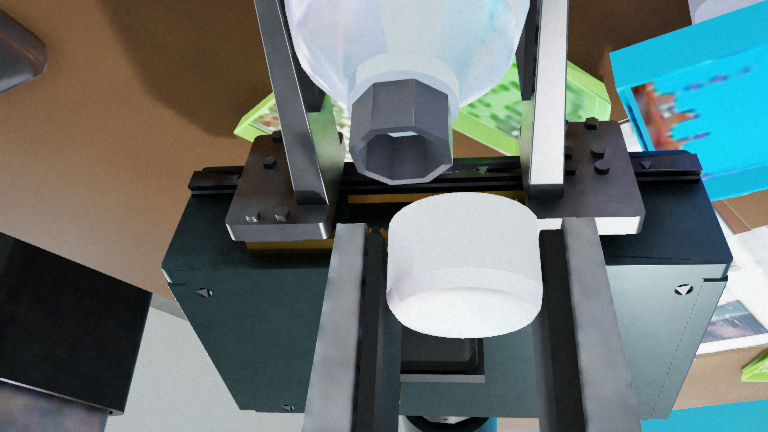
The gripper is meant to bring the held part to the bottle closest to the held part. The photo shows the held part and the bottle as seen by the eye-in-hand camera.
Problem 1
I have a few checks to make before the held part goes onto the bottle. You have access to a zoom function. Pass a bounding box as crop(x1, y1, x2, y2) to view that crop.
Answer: crop(270, 40, 650, 420)
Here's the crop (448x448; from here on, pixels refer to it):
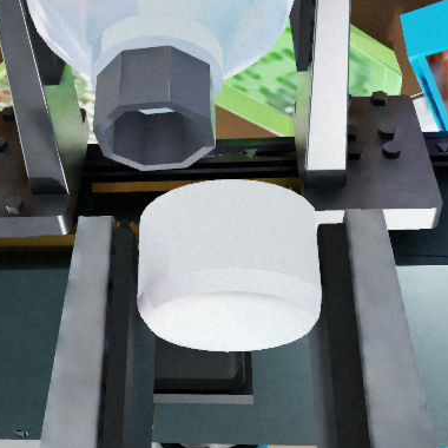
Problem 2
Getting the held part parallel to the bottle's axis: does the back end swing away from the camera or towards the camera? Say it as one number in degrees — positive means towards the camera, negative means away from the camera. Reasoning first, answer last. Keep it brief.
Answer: If it were straight, the held part would be seen about 62° from end-on
It's seen about 61° from end-on
Its back end leans 62 - 61 = 1° towards the camera, so its leading end points away from the camera
=> -1
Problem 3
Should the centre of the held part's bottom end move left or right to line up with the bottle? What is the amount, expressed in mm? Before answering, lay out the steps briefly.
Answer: Leading end at (227, 226), bottle at (154, 138)
Gap along the axis ≈ 14.3 mm
Pushed straight on, it lands at (225, 132)
Its miss has a component of 70.8 px right
Scale that way ≈ 7.39 px/mm
Offset = 70.8 / 7.39 = 9.6 mm
=> Left, 9.6 mm
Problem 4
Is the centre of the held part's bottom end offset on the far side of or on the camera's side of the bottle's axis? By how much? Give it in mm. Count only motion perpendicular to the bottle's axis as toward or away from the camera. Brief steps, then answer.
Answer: Leading end at (227, 226), bottle at (154, 138)
Gap along the axis ≈ 14.3 mm
Pushed straight on, it lands at (225, 132)
Its miss has a component of 6.2 px towards the camera
Scale that way ≈ 4.25 px/mm
Offset = 6.2 / 4.25 = 1.5 mm
=> Camera's side, 1.5 mm
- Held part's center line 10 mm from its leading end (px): (229, 300)
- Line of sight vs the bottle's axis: 55°
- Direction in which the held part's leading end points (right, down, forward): [0.04, -0.87, 0.50]
